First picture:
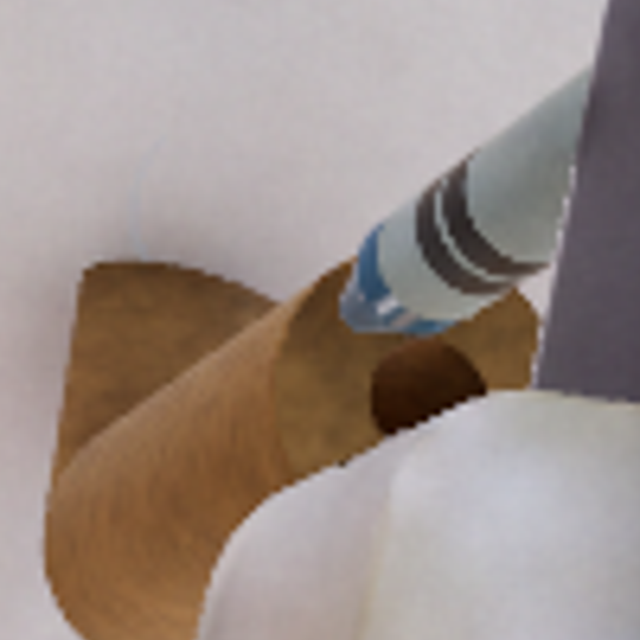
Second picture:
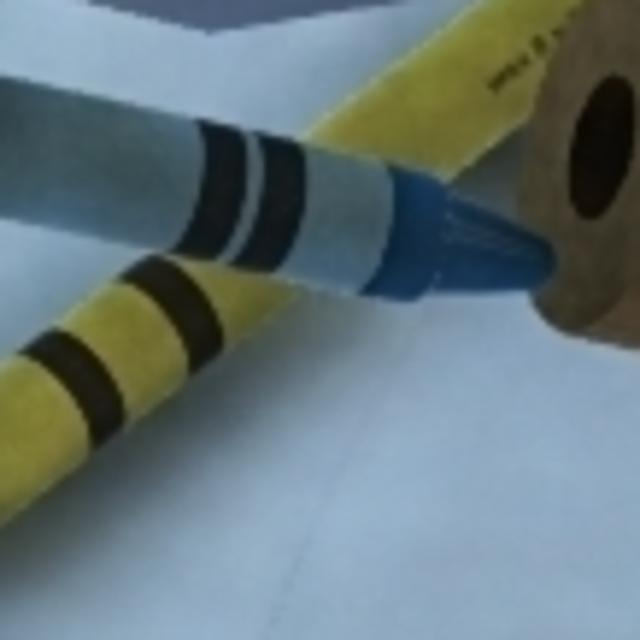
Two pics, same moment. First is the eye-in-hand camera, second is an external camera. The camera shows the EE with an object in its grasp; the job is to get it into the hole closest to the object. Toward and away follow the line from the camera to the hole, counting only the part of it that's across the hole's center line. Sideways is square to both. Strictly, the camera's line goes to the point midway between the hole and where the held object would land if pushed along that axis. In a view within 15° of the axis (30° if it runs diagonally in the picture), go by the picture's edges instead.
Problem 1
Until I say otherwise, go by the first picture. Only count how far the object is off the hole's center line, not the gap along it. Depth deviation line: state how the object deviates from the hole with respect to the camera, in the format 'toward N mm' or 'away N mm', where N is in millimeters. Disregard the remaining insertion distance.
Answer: toward 3 mm
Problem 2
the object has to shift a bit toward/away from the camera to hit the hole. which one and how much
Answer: away, 3 mm
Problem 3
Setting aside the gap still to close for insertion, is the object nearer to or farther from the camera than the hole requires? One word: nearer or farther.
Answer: nearer
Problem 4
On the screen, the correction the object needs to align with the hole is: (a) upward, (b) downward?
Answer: (b) downward
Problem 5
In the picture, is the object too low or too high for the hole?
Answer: It's too high in the picture.
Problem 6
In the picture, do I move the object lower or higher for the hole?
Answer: Move it lower in the picture.
